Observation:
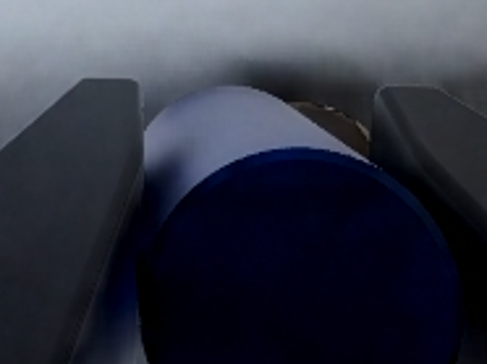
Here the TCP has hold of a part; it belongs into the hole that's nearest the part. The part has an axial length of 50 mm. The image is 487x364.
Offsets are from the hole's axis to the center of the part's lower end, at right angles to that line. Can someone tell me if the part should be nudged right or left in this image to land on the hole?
It should be nudged right.

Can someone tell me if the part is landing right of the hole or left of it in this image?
It's landing left of it.

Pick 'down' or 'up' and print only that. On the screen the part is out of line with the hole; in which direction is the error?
up

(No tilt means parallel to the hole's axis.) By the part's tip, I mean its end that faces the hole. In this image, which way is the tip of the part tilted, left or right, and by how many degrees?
Left, 3 degrees

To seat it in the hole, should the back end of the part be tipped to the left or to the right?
left
